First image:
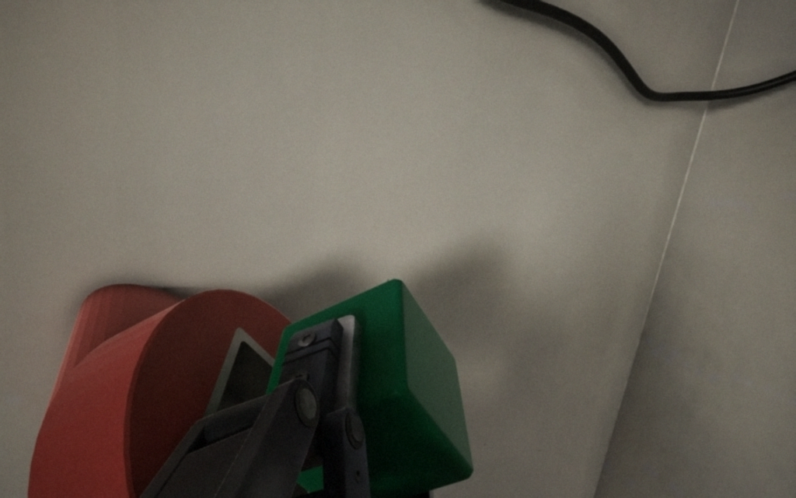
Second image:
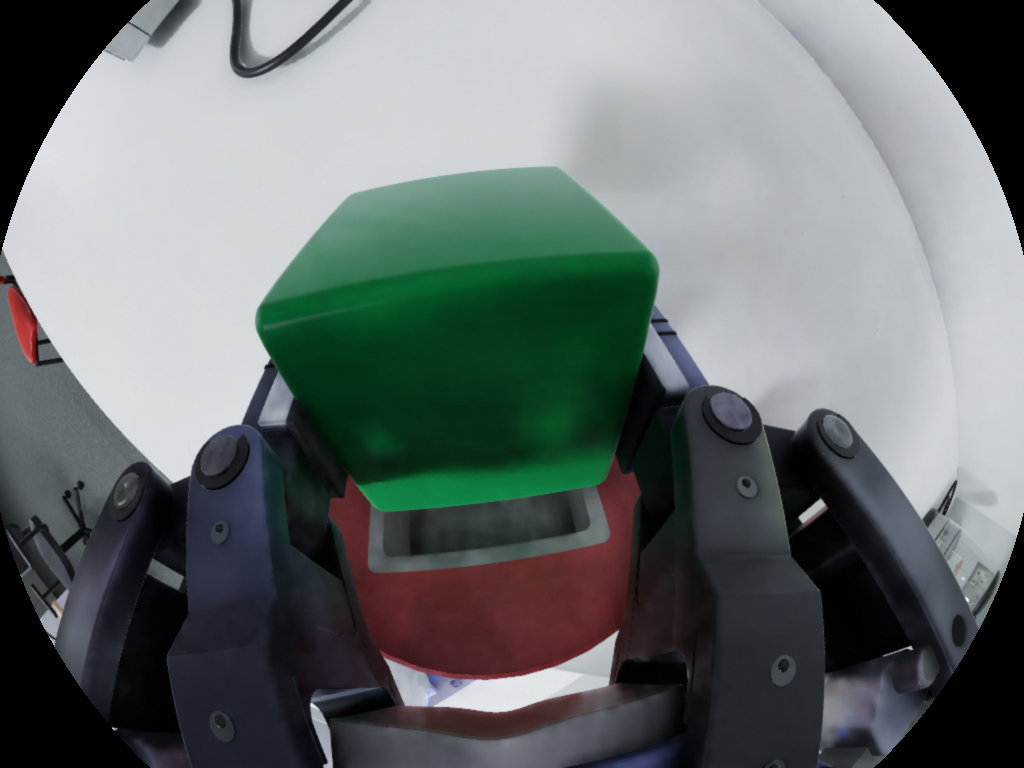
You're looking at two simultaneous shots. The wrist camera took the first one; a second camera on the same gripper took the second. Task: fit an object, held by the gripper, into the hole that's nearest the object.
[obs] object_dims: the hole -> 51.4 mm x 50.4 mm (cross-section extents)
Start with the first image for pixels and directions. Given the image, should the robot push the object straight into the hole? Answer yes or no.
No. Move the object 5.1 mm toward the camera. Then push it straight in.
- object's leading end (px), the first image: (309, 418)
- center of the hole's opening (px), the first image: (270, 434)
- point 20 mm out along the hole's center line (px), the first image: (316, 416)
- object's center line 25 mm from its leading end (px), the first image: (369, 395)
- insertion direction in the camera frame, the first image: [-0.88, 0.42, 0.24]
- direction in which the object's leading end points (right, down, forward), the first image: [-0.88, 0.41, 0.24]
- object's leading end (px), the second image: (481, 412)
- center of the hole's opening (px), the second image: (476, 457)
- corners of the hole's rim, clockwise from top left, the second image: (392, 400), (549, 377), (593, 529), (382, 557)
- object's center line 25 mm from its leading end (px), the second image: (467, 329)
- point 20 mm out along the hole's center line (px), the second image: (464, 408)
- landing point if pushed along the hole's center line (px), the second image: (488, 444)
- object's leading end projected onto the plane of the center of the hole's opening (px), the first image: (278, 430)
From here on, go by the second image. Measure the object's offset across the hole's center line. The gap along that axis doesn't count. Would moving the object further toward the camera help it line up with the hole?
Yes
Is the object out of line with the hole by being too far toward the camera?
No
